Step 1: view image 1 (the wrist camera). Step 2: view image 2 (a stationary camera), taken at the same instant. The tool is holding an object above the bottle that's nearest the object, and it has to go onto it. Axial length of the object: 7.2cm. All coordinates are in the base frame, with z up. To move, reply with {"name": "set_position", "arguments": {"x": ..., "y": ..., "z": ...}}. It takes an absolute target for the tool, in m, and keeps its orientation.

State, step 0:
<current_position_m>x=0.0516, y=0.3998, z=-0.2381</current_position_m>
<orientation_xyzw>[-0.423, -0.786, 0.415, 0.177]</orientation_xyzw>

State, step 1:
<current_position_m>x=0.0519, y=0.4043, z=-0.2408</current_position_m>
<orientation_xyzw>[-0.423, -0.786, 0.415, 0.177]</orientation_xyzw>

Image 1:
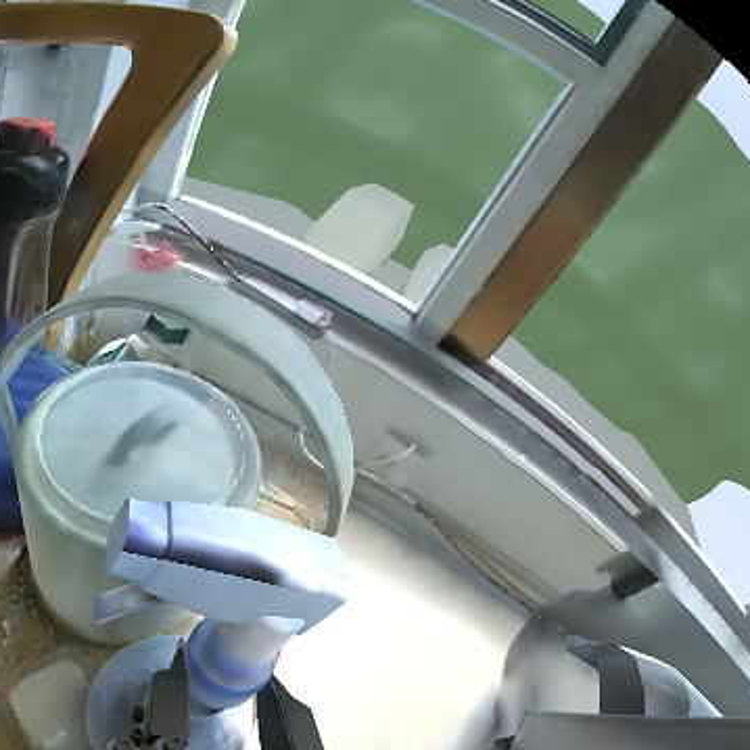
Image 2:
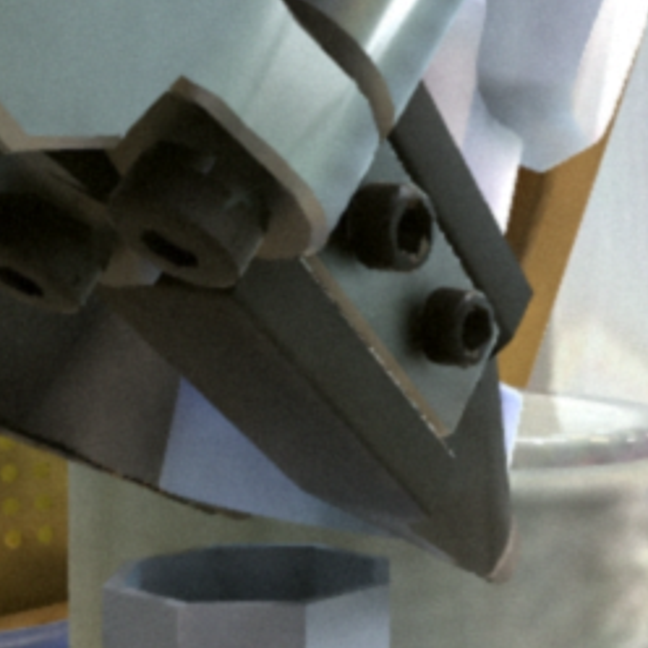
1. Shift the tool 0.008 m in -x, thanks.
{"name": "set_position", "arguments": {"x": 0.0439, "y": 0.4043, "z": -0.2408}}
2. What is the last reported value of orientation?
[-0.423, -0.786, 0.415, 0.177]
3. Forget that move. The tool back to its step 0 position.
{"name": "set_position", "arguments": {"x": 0.0516, "y": 0.3998, "z": -0.2381}}
